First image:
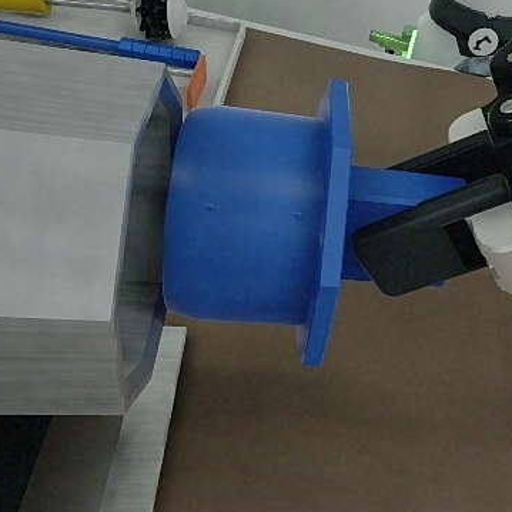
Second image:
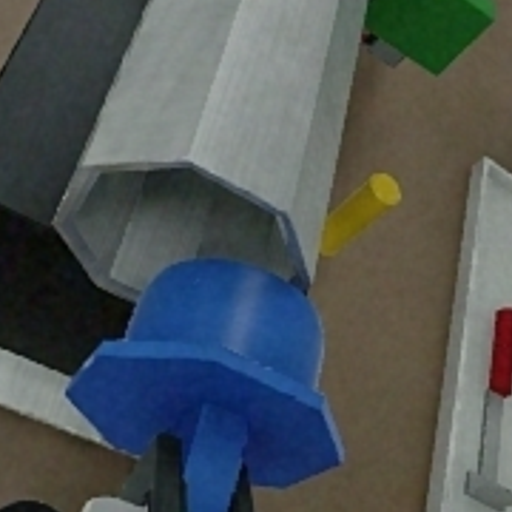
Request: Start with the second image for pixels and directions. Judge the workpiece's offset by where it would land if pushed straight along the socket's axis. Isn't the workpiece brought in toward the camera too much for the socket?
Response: No

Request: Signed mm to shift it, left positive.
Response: 16.3 mm

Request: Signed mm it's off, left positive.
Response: -16.3 mm
